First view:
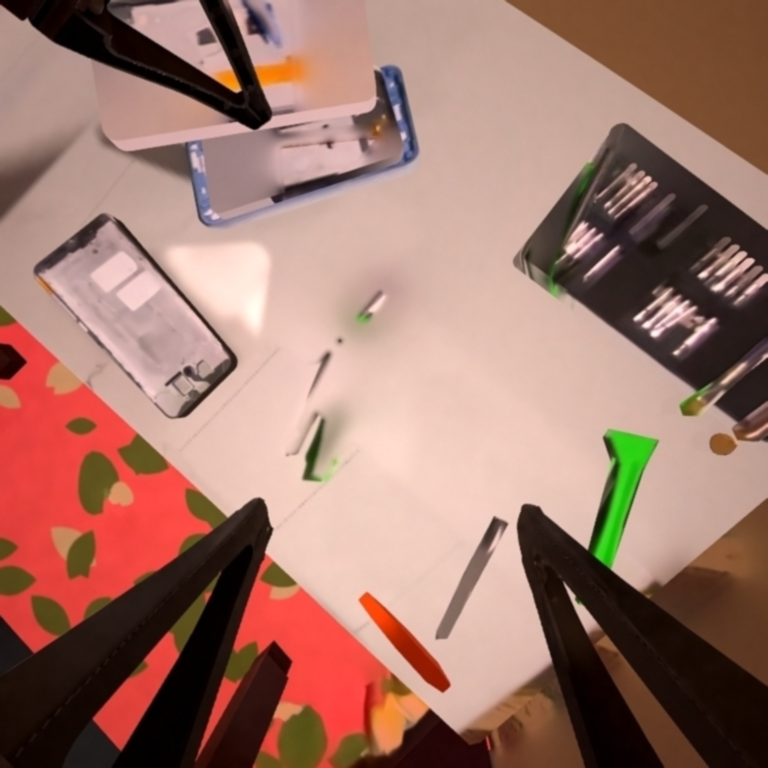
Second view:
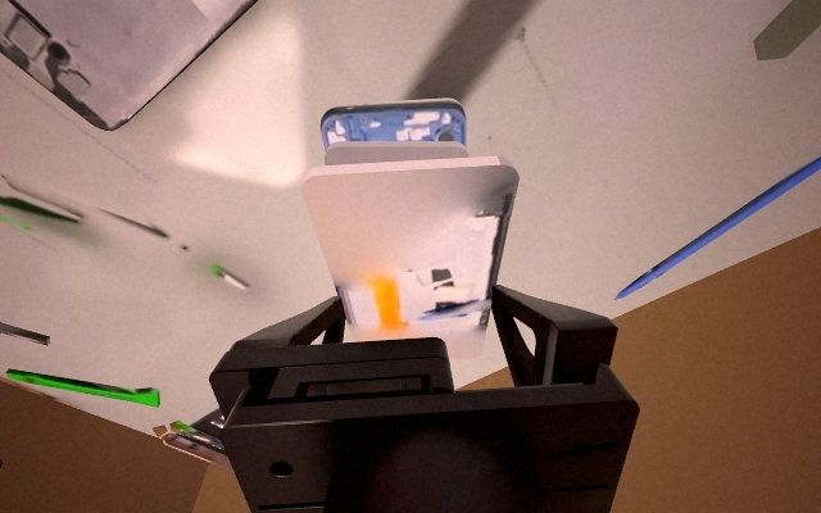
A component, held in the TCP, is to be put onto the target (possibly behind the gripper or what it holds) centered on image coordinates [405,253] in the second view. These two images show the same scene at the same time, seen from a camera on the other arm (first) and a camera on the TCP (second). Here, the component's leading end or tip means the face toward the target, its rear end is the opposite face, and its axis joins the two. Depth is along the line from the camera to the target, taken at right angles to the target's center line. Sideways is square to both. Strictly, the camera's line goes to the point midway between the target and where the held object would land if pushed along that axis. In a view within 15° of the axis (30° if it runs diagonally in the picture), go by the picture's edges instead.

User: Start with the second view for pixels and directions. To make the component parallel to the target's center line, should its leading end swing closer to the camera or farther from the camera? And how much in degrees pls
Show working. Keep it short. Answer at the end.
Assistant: If it were straight, the component would be seen about 45° from end-on
It's seen about 53° from end-on
Its rear end leans 53 - 45 = 8° farther from the camera, so its leading end points closer to the camera
Final answer: farther, 8°
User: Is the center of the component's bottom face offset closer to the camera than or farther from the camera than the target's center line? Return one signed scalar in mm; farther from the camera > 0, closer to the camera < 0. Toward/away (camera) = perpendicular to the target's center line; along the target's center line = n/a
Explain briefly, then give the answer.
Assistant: The second view: leading end at (416, 286), target at (405, 253)
The first view: leading end at (243, 66), target at (295, 139)
Let g be the gap along the axis, d the offset away from the second view's camera, and s the offset to the right in the second view
s ≈ 5.2 mm
In the second view it looks 17.2 mm out along the axis: 0.64 g + 0.76 d - 0.01 s = 17.2
In the first view it looks 36.0 mm out along the axis: 0.74 g - 0.13 d + 0.66 s = 36.0
Solving: g = 41.8 mm, d = -12.5 mm
Final answer: -12.5
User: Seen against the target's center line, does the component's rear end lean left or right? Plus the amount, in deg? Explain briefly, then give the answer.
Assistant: Leading end at (416, 286)
10 mm back along its center line: (417, 302)
If it were straight, that would be at (417, 300)
The difference has a component of 0.2 px right
At about 1.98 px/mm, that's 0.2 / 1.98 = 0.1 mm
Its rear end leans asin(0.1 / 10) = 1° that way, so its leading end points left
Final answer: right, 1°
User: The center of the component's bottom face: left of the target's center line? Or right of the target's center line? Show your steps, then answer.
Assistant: Leading end at (416, 286), target at (405, 253)
Gap along the axis ≈ 41.7 mm
Pushed straight on, it lands at (413, 237)
Its miss has a component of 8.3 px right
Scale that way ≈ 1.6 px/mm
Offset = 8.3 / 1.6 = 5.2 mm
Final answer: right
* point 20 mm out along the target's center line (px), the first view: (283, 109)
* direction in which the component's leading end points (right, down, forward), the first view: [-0.05, 0.07, 1.00]
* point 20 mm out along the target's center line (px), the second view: (406, 275)
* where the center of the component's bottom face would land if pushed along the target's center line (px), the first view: (278, 137)
